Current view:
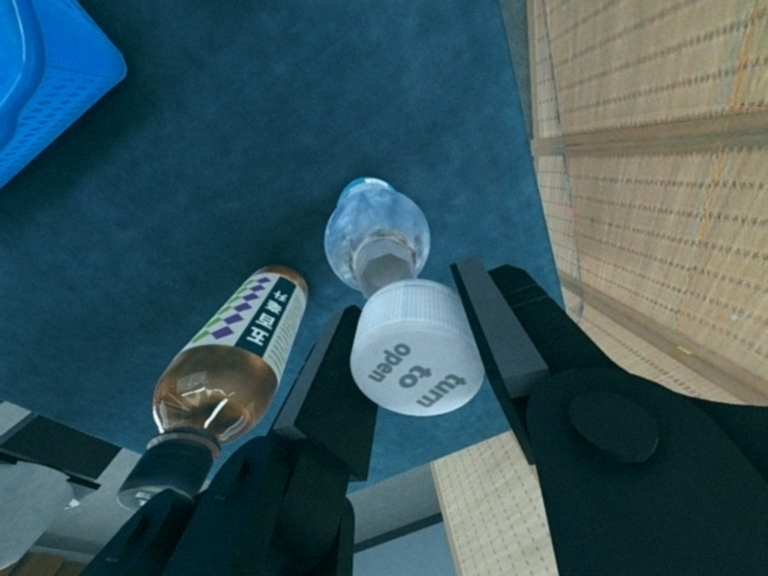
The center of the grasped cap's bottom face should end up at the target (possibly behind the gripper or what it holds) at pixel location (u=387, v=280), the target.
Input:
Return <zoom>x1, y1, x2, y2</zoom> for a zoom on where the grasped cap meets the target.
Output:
<zoom>320, 180, 530, 390</zoom>
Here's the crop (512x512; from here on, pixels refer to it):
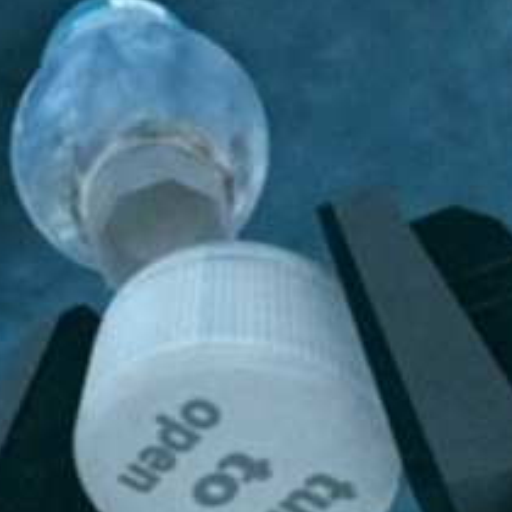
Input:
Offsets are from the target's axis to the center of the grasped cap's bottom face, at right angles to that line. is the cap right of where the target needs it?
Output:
yes
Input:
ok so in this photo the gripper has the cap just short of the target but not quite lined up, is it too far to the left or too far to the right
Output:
too far to the right
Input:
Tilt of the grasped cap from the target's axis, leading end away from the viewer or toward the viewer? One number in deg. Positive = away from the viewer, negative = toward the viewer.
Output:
4
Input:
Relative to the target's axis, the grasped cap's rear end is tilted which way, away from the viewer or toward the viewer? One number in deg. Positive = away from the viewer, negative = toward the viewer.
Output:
-4
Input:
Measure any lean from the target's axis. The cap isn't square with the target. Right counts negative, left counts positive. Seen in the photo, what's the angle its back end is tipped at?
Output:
13°
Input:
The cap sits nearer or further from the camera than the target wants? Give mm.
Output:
Nearer, 0.8 mm.
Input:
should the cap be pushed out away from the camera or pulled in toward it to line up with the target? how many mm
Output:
pushed out away from the camera, 0.8 mm
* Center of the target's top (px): [164, 244]
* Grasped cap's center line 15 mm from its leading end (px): [230, 464]
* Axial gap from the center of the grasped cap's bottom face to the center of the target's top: 34.1 mm
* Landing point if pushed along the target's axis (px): [186, 232]
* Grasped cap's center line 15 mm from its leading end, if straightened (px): [269, 464]
